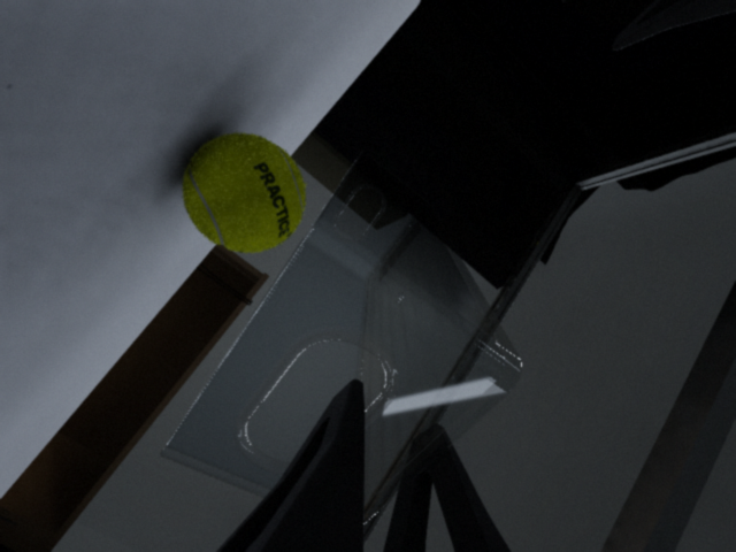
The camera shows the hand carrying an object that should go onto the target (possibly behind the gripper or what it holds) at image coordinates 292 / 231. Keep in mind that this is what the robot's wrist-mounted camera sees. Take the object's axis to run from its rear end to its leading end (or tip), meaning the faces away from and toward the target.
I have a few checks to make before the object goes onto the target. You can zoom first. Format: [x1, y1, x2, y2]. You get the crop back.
[60, 40, 510, 490]
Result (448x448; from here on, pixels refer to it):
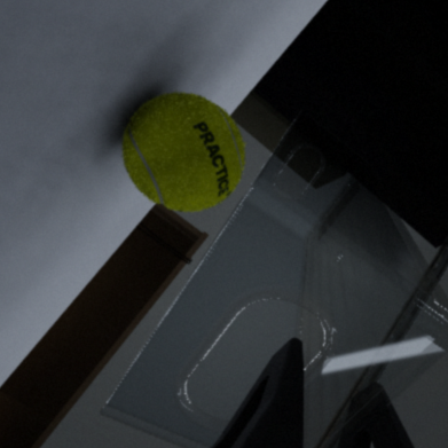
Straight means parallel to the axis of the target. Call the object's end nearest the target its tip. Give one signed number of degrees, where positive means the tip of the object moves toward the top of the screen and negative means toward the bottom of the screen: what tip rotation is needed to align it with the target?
4
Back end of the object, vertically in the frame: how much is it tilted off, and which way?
4°, up
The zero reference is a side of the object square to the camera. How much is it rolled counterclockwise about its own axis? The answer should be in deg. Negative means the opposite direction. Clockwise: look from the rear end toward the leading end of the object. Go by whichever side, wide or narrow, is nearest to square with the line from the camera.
20
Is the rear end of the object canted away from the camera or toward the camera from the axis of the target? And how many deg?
0 degrees
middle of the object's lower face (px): [245, 193]
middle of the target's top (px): [231, 190]
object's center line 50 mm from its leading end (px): [313, 239]
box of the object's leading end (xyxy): [90, 108, 302, 424]
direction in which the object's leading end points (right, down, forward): [-0.81, -0.55, -0.20]
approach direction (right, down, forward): [-0.77, -0.61, -0.21]
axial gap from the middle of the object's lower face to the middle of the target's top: 7.3 mm
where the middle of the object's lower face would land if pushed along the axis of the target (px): [235, 185]
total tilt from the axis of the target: 4 degrees
